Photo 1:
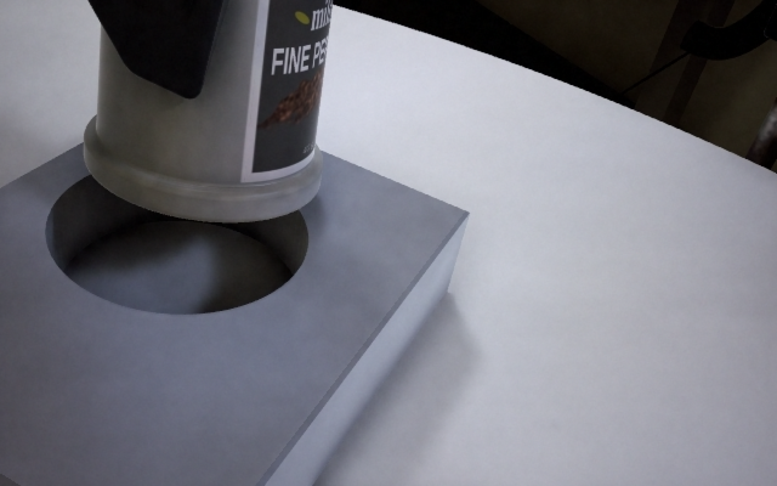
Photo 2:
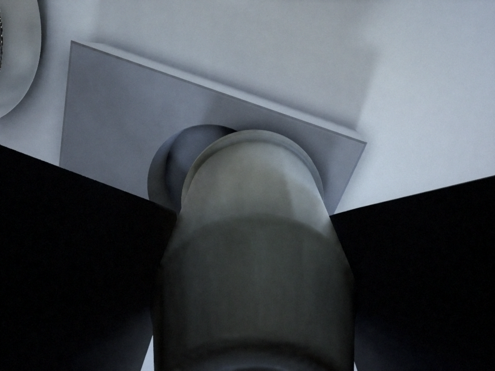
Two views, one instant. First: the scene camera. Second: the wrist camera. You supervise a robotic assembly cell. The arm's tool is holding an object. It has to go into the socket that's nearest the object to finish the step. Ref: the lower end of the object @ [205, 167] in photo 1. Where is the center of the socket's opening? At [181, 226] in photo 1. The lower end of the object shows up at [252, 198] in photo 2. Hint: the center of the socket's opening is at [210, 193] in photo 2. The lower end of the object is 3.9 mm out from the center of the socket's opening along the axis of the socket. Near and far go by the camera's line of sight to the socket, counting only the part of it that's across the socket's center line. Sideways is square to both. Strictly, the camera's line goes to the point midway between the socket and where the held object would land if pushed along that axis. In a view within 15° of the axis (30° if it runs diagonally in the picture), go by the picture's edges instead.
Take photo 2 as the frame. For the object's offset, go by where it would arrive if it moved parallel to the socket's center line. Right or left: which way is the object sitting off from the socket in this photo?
right

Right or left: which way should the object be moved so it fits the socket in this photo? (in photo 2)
left

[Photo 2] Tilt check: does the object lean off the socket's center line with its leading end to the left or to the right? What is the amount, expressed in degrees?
8° left

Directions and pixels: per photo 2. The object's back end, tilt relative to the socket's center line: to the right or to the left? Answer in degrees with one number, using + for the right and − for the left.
8

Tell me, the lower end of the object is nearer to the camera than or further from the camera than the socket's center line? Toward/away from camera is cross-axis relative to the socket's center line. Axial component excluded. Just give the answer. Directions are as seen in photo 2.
nearer

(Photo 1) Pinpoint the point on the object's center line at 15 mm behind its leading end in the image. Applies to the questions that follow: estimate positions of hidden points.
[212, 97]

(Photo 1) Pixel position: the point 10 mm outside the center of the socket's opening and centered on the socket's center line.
[182, 183]

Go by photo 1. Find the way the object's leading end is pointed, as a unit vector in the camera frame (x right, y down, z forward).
[-0.20, 0.85, 0.49]

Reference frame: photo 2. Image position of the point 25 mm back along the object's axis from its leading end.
[253, 236]

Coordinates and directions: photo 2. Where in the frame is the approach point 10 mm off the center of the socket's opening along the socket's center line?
[203, 205]

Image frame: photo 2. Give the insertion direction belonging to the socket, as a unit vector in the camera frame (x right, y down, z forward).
[0.14, -0.34, 0.93]

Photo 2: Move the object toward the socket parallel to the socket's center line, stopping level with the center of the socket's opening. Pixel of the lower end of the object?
[253, 194]

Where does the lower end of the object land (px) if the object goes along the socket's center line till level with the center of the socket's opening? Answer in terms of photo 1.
[205, 183]

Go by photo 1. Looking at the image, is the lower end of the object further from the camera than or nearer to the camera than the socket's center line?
further
